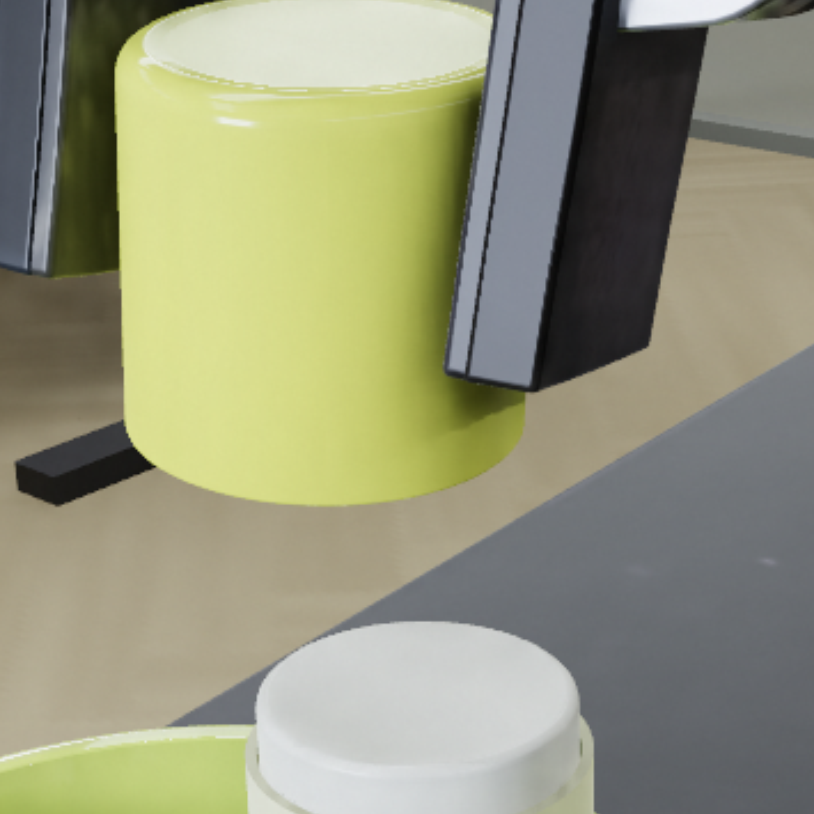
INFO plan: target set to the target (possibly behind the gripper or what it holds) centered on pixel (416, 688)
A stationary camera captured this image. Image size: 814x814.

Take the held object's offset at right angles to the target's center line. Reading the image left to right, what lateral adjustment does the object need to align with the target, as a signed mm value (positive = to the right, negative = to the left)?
+6.3 mm
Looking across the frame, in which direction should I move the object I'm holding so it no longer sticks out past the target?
To the right.
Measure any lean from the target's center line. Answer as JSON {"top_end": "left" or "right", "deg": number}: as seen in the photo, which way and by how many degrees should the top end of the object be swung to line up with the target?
{"top_end": "left", "deg": 2.9}
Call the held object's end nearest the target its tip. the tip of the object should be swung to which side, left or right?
right
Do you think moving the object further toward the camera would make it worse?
No
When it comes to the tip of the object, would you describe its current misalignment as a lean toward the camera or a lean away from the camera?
Away
